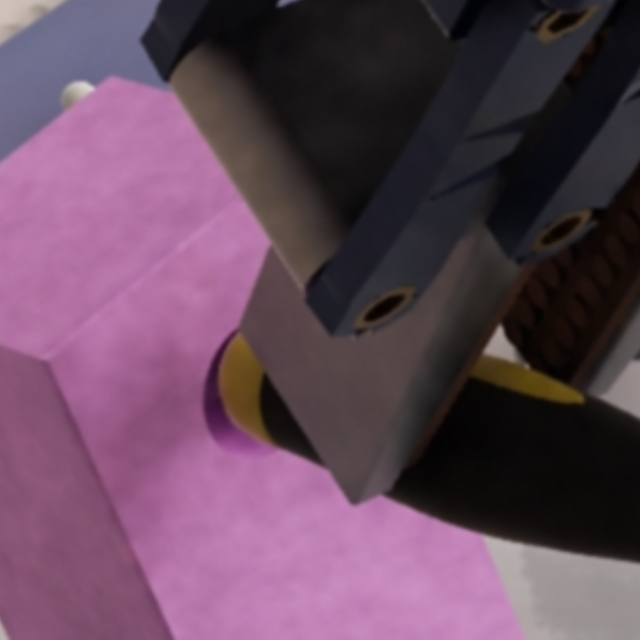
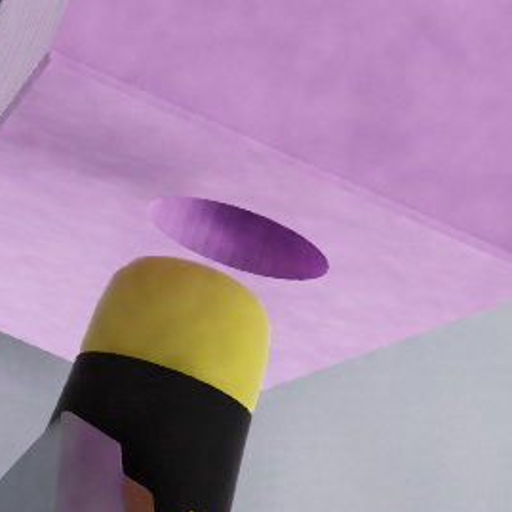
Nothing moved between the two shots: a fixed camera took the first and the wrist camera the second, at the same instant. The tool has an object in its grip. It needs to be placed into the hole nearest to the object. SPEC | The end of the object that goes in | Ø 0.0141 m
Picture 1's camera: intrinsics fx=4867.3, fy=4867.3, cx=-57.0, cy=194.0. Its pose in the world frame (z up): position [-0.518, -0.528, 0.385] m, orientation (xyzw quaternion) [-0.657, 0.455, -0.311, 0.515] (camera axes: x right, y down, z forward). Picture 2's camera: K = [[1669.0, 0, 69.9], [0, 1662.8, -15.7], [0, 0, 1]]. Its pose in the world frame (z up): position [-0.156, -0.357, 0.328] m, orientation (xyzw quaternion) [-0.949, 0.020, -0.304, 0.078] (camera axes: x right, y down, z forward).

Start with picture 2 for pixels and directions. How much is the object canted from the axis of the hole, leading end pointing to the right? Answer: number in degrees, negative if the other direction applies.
-1
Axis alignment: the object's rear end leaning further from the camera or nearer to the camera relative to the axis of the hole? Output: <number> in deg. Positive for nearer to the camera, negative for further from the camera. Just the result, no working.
0
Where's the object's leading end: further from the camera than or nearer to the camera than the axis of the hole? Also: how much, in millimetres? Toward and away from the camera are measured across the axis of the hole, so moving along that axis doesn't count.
7.3 mm nearer
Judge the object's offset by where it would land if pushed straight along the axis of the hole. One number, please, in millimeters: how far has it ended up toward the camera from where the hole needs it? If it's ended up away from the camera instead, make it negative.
+7.3 mm
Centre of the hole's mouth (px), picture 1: (260, 387)
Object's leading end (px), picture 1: (251, 369)
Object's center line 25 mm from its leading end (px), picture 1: (415, 422)
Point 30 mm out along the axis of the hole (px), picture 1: (454, 454)
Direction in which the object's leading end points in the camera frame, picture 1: [-0.60, -0.18, 0.78]
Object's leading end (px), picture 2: (200, 272)
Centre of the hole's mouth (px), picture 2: (236, 239)
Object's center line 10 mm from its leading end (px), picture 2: (160, 397)
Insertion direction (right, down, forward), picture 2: [0.34, -0.85, 0.41]
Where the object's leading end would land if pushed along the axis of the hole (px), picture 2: (224, 203)
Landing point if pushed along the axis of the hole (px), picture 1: (215, 356)
